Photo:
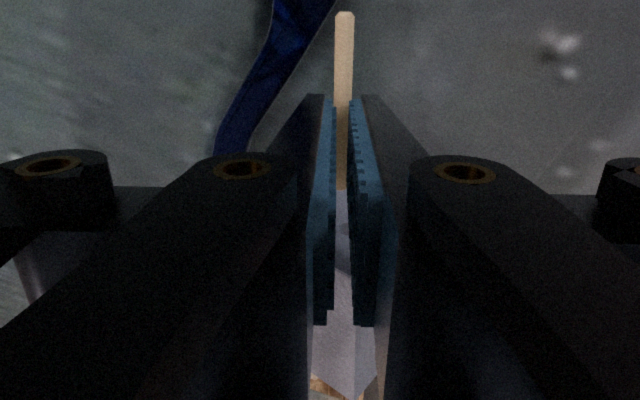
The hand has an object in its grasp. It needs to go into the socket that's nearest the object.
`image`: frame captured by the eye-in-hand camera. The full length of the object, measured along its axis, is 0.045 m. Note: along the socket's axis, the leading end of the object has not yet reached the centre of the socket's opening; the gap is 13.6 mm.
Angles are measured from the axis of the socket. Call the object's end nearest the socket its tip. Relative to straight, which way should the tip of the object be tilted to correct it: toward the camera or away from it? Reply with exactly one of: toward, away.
away

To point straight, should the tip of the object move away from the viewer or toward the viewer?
away
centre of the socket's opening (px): (349, 228)
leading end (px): (340, 188)
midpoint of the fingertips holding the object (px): (341, 142)
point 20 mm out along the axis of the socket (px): (350, 167)
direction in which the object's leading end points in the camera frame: [0.00, 0.90, 0.44]
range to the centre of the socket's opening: 12.4 cm
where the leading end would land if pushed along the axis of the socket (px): (340, 229)
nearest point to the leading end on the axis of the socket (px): (350, 188)
